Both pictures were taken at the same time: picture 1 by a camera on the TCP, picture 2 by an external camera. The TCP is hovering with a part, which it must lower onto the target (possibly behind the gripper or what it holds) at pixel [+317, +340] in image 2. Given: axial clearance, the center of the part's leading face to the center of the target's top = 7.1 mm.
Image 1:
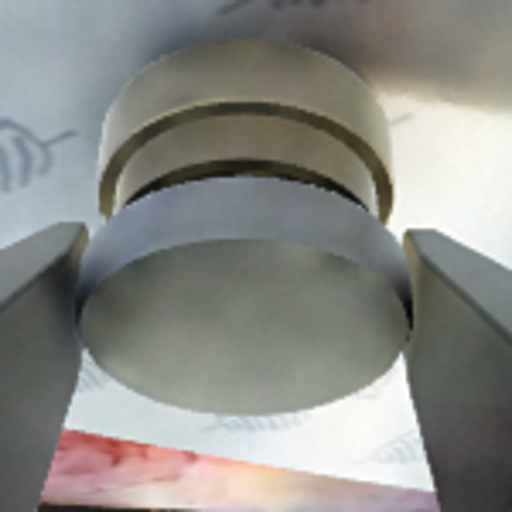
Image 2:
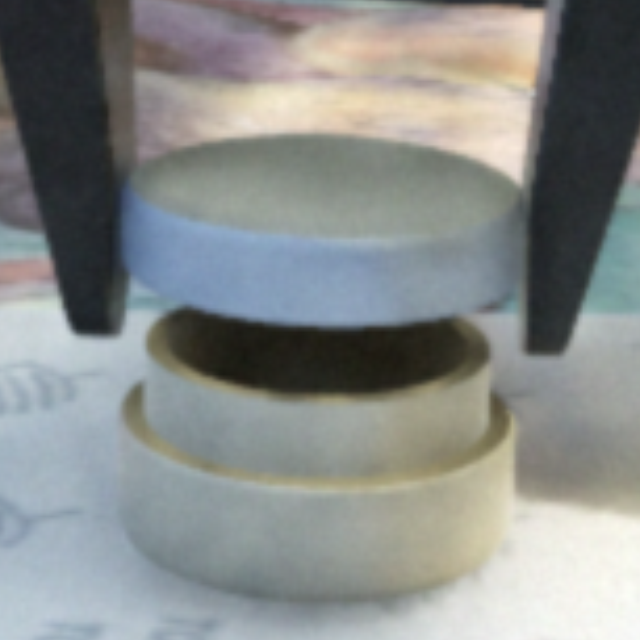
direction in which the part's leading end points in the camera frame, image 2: [-0.03, 0.98, 0.18]
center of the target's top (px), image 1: (245, 248)

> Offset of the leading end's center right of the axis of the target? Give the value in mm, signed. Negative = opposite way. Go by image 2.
0.2
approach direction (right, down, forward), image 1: [0.05, -0.78, 0.63]
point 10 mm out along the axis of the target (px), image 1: (243, 314)
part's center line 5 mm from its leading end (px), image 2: (323, 212)
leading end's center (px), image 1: (244, 280)
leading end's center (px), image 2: (322, 261)

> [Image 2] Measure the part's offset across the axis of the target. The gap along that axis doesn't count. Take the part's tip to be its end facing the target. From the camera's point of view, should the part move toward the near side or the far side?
Toward the near side.
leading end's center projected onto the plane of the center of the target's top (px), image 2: (320, 331)
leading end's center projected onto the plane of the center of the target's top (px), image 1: (245, 233)
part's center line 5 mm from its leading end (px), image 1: (244, 315)
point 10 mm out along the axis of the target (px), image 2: (320, 241)

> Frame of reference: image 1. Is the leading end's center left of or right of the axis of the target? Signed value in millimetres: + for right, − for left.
0.1
